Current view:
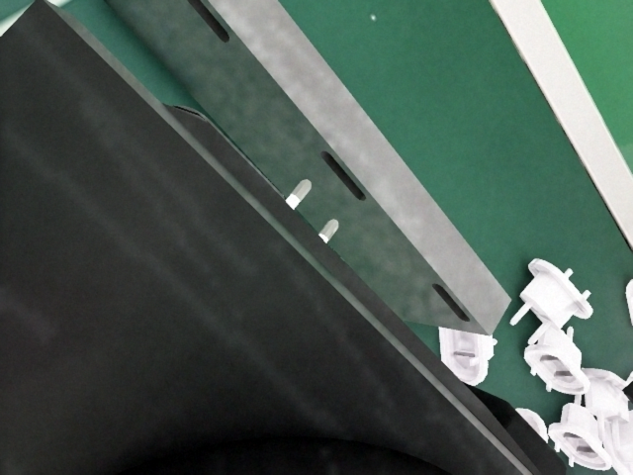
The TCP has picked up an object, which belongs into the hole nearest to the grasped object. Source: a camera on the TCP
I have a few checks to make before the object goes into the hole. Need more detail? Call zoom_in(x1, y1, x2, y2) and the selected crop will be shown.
zoom_in(250, 90, 420, 260)
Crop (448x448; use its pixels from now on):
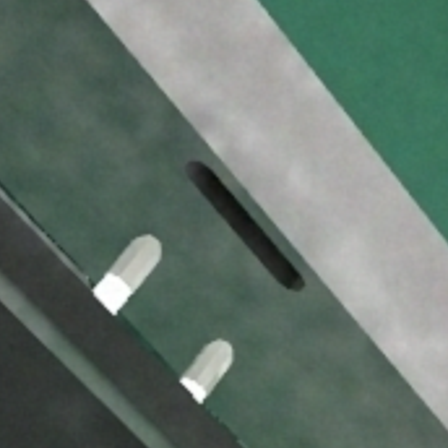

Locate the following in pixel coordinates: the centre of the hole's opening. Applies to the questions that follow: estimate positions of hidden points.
(245, 227)

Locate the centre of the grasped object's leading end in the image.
(190, 295)

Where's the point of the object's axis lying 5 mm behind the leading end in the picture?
(167, 324)

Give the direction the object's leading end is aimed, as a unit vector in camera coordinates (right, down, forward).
[0.55, -0.73, 0.40]

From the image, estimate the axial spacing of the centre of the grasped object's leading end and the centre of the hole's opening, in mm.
15.9 mm

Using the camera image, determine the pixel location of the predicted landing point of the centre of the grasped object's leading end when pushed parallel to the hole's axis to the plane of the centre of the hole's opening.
(264, 208)

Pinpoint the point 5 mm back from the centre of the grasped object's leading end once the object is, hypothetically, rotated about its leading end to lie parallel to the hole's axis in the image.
(165, 324)

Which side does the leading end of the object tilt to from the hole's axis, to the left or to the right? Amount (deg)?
left, 2 degrees

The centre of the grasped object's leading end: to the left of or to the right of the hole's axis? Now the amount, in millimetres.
right, 0.2 mm

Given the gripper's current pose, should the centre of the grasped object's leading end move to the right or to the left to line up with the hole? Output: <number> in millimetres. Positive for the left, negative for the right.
0.2

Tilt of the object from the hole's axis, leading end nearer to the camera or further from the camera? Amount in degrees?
further, 3 degrees

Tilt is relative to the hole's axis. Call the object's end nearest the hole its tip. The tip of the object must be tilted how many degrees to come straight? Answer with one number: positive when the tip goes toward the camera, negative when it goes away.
+3°

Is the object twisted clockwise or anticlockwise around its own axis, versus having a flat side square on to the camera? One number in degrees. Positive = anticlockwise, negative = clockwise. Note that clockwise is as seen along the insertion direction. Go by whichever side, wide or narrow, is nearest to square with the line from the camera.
-34

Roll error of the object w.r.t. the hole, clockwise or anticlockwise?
clockwise

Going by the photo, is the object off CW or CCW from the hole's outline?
It's off 15° CW.

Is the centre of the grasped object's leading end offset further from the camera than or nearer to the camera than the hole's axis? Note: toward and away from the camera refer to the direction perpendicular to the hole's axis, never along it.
nearer

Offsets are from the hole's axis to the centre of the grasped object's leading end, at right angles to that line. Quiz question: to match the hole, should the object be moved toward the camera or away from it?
Away from it
